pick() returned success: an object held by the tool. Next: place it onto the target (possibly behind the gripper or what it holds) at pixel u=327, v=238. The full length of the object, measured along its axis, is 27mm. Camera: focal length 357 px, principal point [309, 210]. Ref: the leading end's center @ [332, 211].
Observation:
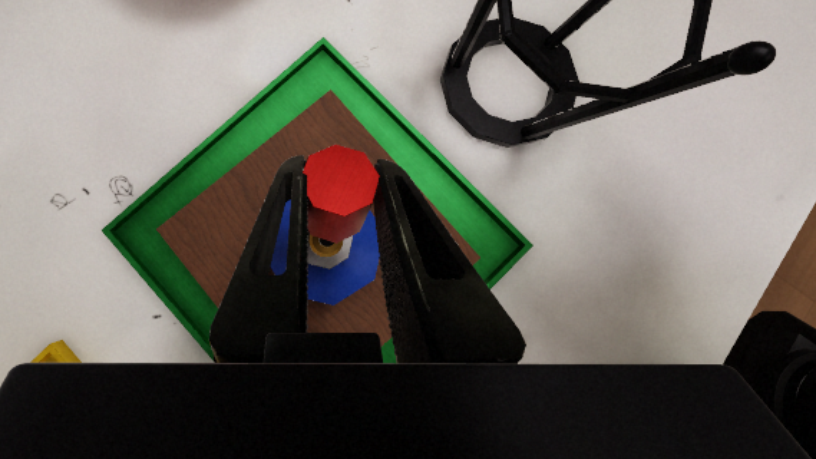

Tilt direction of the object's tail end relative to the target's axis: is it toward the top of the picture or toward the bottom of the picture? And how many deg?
Up, 15.6 deg
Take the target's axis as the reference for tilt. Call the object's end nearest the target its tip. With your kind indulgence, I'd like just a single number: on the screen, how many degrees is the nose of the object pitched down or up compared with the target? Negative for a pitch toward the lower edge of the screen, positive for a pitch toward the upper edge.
-15.6°
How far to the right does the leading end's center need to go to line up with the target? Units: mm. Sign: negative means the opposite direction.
-1.2
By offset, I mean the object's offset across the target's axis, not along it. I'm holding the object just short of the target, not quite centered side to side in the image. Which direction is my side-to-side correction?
Leftward.
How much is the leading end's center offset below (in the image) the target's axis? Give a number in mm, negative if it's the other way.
-9.6
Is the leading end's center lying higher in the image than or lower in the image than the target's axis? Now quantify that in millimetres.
Higher, 9.6 mm
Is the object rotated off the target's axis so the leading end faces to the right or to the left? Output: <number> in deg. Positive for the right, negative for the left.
-1.2
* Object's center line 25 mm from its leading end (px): [339, 181]
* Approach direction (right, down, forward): [0.00, 0.13, 0.99]
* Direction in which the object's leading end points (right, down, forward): [-0.02, 0.39, 0.92]
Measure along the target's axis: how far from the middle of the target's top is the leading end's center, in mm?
Unclear from nearly end-on: roughly 6 to 22 mm. A look from the side would settle it.
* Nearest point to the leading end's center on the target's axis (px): [330, 236]
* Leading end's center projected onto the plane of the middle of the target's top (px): [330, 216]
